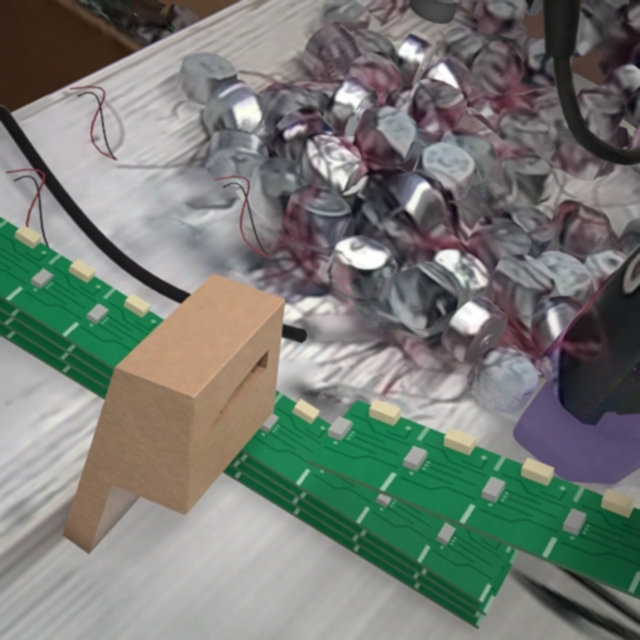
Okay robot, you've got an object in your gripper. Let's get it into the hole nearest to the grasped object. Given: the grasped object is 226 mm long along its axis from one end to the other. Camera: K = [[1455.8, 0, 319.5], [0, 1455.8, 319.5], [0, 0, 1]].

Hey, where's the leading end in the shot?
(332, 427)
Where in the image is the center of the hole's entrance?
(240, 389)
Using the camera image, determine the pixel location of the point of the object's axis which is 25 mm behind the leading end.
(416, 460)
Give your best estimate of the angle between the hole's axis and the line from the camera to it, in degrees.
70.6
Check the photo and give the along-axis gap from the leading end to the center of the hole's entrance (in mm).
30.3
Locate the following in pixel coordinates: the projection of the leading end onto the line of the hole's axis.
(337, 426)
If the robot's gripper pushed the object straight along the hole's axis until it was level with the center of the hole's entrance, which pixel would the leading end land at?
(234, 390)
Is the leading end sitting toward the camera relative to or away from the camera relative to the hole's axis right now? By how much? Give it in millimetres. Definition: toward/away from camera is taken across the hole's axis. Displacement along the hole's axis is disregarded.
4.2 mm toward
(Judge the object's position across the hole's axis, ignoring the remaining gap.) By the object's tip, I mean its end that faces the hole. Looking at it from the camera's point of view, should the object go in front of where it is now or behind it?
behind
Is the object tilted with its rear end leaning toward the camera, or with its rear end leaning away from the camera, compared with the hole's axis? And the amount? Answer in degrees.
1.6° toward
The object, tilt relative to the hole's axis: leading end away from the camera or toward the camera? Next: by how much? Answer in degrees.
1.6° away
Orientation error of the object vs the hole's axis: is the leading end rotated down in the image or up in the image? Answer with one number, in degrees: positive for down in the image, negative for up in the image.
-0.5
